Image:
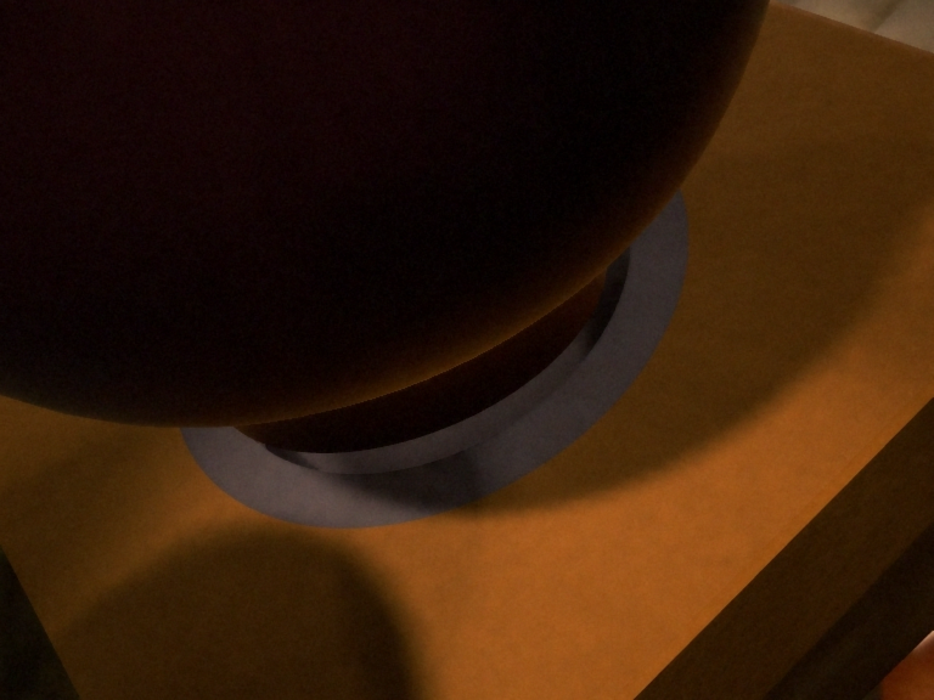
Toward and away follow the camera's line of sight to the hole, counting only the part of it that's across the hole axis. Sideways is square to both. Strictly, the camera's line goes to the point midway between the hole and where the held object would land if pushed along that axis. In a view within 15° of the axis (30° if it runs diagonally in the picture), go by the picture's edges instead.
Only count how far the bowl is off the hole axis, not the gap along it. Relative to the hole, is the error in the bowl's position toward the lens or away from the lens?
Toward the lens
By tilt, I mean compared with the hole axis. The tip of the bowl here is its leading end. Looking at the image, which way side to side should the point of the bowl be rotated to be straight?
Right
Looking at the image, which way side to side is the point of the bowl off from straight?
Left
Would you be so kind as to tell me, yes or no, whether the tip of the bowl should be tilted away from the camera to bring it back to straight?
Yes
